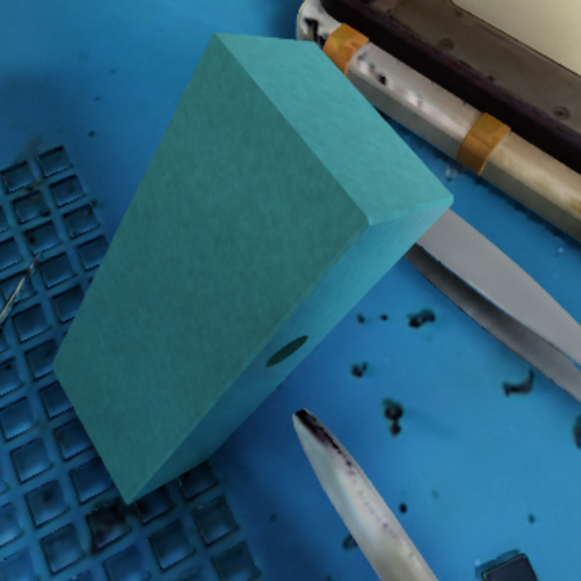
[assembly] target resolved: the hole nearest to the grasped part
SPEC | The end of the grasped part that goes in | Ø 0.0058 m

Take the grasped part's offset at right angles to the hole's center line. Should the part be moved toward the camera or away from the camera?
toward the camera

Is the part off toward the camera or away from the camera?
away from the camera

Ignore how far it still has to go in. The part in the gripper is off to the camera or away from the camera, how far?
Away from the camera, 8.7 mm.

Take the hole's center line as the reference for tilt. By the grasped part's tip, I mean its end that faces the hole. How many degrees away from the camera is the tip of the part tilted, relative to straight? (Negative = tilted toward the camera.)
-7°

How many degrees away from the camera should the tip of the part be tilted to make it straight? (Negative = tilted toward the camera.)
7°

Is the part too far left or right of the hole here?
left

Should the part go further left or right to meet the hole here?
right

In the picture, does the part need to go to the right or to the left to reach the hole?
It needs to go to the right.
